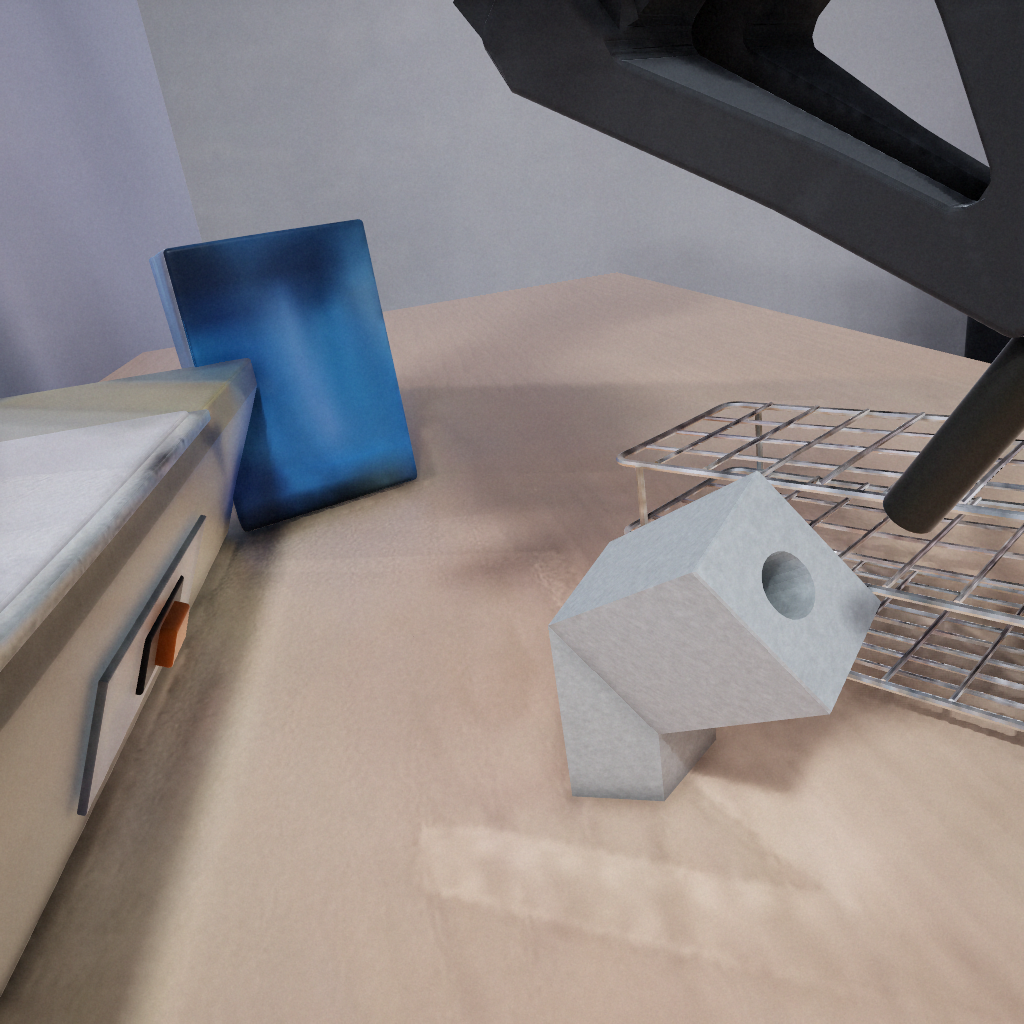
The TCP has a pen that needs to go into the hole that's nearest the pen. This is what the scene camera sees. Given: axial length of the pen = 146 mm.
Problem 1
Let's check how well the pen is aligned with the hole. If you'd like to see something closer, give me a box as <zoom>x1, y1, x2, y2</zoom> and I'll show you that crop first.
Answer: <zoom>544, 240, 1024, 720</zoom>
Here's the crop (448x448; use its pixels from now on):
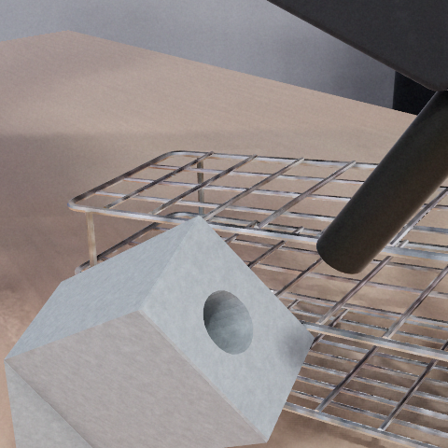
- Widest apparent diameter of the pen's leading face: 56 px
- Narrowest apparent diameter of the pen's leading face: 29 px
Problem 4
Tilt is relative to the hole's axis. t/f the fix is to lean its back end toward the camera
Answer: false
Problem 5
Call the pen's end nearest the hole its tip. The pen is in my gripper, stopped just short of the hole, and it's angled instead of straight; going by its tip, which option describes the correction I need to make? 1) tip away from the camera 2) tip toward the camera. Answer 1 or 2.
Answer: 2
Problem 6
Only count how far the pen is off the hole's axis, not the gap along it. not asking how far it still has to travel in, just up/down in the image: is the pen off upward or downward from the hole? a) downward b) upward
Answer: b
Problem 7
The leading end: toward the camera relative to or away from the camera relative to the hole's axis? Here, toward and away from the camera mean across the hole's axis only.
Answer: Toward
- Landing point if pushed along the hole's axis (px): (210, 301)
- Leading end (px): (338, 257)
